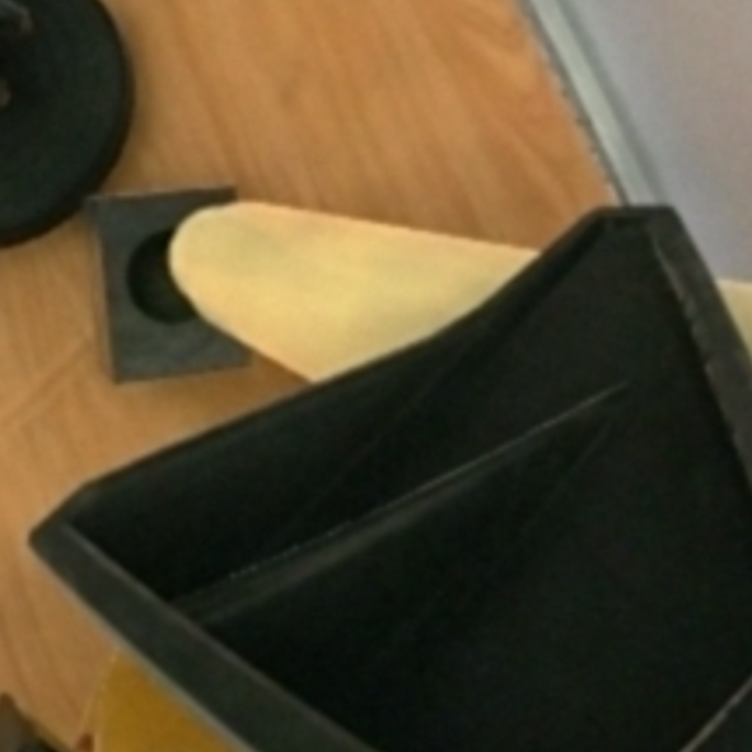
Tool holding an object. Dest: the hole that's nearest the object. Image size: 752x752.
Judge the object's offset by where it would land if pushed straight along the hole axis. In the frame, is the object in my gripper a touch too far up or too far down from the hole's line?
up
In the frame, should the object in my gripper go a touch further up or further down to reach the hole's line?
down
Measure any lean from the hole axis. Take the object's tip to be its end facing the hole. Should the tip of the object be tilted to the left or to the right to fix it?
The tip should be tilted to the right.
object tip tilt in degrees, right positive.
-4
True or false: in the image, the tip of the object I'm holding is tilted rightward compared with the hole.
False
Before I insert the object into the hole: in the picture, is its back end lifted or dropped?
Dropped
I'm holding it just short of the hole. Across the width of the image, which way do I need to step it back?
To the left.
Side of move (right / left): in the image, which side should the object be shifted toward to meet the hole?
Left
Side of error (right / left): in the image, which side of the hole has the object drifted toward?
Right
